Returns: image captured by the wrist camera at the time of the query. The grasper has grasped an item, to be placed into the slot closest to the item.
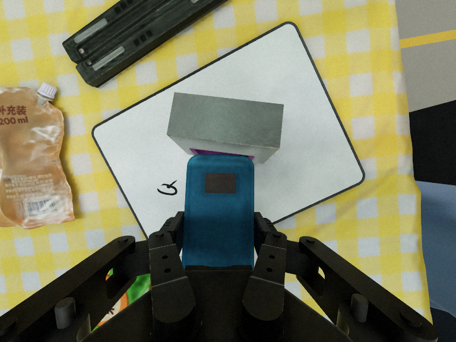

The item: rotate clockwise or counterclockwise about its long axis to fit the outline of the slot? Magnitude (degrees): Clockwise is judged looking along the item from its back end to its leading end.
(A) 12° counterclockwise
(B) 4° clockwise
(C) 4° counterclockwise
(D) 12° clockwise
C
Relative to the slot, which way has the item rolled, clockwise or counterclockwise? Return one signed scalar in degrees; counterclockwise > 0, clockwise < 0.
-4
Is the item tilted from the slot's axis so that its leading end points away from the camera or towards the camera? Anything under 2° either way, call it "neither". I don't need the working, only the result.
neither
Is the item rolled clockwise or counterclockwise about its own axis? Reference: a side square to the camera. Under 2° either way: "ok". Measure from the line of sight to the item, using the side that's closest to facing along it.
ok
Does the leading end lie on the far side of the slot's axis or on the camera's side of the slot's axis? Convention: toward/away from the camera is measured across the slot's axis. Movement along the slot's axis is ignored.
Camera's side
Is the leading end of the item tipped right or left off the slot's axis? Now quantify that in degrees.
Left, 6°
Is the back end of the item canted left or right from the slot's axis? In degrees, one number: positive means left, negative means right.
-6
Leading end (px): (221,156)
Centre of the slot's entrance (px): (222,155)
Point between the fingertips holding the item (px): (219,223)
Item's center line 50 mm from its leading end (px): (219,215)
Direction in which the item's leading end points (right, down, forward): [0.02, -0.99, 0.14]
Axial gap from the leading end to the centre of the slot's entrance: 8.8 mm
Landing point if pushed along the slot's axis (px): (222,147)
